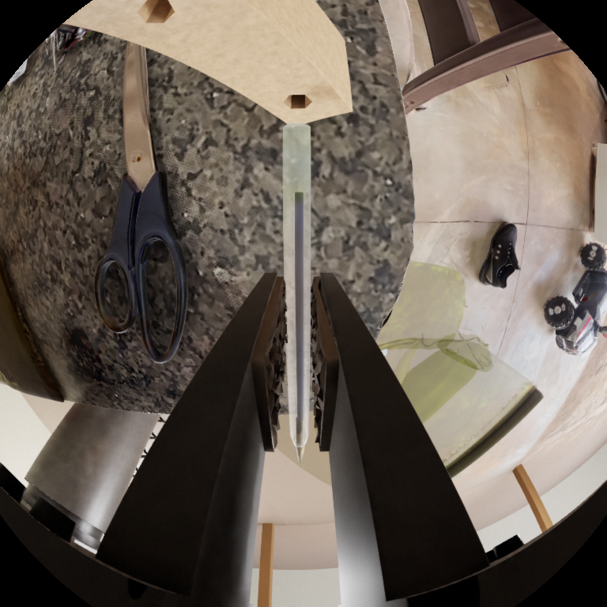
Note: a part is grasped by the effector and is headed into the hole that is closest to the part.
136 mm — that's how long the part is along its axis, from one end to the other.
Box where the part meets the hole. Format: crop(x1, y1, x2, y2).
crop(180, 30, 390, 240)
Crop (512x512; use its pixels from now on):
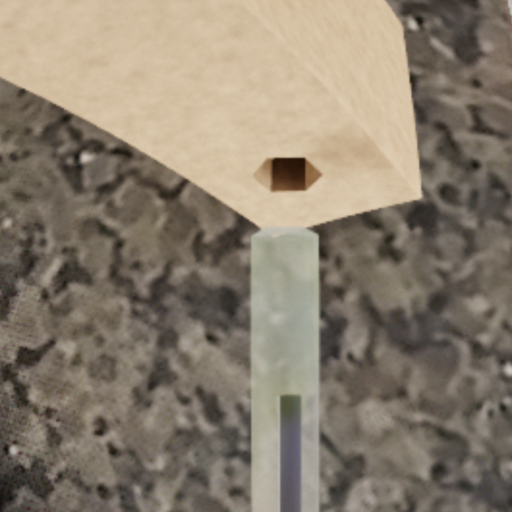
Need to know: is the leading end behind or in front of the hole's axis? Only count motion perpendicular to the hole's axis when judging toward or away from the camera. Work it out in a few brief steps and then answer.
Leading end at [284, 234], hole at [287, 175]
Gap along the axis ≈ 12.4 mm
Pushed straight in, it lands at [285, 158]
Its miss has a component of 16.2 px toward the viewer
Scale that way ≈ 4.27 px/mm
Offset = 16.2 / 4.27 = 3.8 mm
=> in front
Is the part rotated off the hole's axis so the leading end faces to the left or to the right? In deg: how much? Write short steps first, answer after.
Leading end at [284, 234]
30 mm back along its center line: [285, 472]
If it were straight, that would be at [284, 469]
The difference has a component of 1.0 px to the right
At about 8.76 px/mm, that's 1.0 / 8.76 = 0.1 mm
Its tail end leans asin(0.1 / 30) = 0° that way
=> 0 degrees
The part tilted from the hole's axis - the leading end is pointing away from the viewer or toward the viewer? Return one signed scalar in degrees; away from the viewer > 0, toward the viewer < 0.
-11
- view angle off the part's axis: 70 degrees
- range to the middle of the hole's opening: 9.0 cm
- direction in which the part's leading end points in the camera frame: [0.00, -0.94, -0.34]
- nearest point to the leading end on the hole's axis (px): [286, 249]
